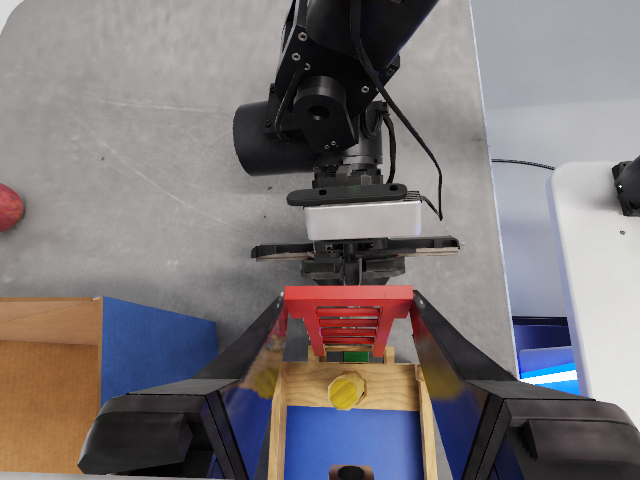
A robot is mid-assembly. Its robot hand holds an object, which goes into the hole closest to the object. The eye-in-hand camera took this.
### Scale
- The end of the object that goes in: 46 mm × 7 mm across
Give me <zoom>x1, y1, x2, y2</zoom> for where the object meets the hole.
<zoom>280, 280, 440, 440</zoom>
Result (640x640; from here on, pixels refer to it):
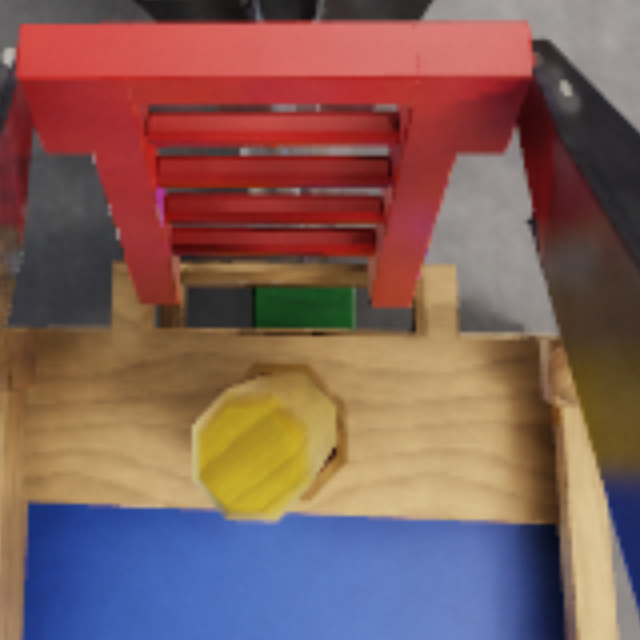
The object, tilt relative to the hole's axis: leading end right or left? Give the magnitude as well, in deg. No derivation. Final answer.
Left, 5°
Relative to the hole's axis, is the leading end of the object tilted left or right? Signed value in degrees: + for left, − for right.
5
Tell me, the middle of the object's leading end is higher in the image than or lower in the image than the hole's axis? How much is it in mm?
Higher, 2 mm
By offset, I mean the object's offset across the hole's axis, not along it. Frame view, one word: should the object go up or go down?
down
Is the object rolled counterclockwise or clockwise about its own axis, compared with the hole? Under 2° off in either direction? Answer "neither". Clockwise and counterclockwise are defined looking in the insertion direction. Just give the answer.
neither
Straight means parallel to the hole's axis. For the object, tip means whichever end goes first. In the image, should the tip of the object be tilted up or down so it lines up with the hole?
up
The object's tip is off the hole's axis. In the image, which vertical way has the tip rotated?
Down
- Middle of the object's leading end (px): [273, 292]
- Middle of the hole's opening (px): [281, 303]
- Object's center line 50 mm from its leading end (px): [272, 198]
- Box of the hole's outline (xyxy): [143, 272, 421, 336]
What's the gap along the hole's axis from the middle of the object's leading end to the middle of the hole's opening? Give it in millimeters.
Can't tell exactly from nearly end-on: probably 4 to 32 mm. A side view would help.
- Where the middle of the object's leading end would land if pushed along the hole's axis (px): [277, 293]
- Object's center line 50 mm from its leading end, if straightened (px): [241, 285]
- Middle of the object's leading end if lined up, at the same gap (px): [276, 303]
